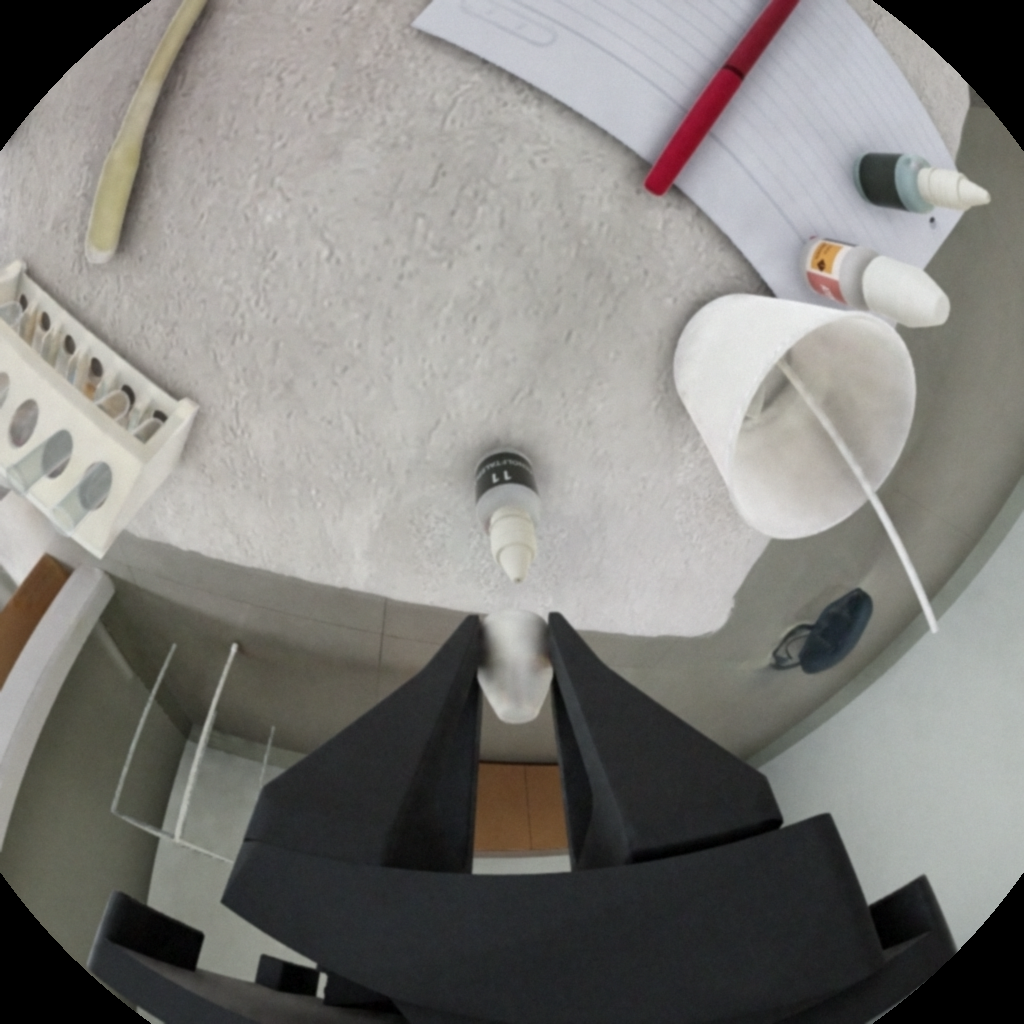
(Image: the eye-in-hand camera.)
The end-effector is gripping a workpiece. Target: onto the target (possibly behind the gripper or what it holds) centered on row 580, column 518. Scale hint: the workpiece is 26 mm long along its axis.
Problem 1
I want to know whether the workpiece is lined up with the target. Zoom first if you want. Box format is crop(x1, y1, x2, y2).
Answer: crop(380, 550, 620, 790)
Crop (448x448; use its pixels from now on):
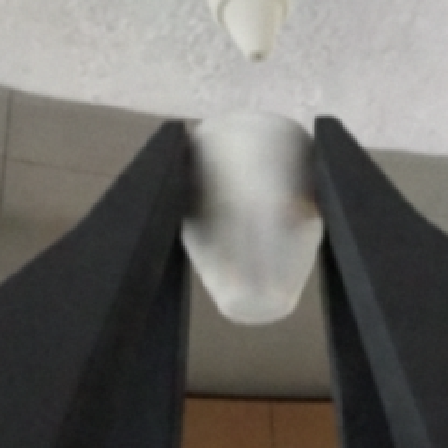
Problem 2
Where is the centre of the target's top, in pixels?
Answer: x=258, y=56
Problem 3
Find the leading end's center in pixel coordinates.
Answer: x=247, y=153
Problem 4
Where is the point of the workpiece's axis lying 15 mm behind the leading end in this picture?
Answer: x=253, y=240
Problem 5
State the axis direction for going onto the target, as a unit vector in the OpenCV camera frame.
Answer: [-0.06, -0.61, 0.79]
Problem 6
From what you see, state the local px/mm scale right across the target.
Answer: 6.8
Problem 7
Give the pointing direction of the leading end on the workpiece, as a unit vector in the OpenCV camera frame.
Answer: [-0.05, -0.57, 0.82]
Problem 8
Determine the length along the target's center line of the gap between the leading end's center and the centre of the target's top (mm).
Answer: 12 mm
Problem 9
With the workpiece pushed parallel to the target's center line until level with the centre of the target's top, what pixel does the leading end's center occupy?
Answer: x=242, y=88
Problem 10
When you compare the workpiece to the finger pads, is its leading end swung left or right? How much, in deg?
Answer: left, 2°
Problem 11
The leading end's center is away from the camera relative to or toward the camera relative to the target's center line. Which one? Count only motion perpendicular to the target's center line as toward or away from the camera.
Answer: away
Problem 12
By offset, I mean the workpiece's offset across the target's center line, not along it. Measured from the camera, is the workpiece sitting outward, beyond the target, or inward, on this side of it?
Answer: Outward
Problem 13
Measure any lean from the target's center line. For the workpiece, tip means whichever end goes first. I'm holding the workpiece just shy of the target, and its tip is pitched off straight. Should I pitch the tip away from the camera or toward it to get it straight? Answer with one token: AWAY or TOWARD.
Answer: TOWARD
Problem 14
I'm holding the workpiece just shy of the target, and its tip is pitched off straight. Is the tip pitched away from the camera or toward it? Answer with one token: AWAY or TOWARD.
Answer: AWAY
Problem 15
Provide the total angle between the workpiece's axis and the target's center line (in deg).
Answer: 2°
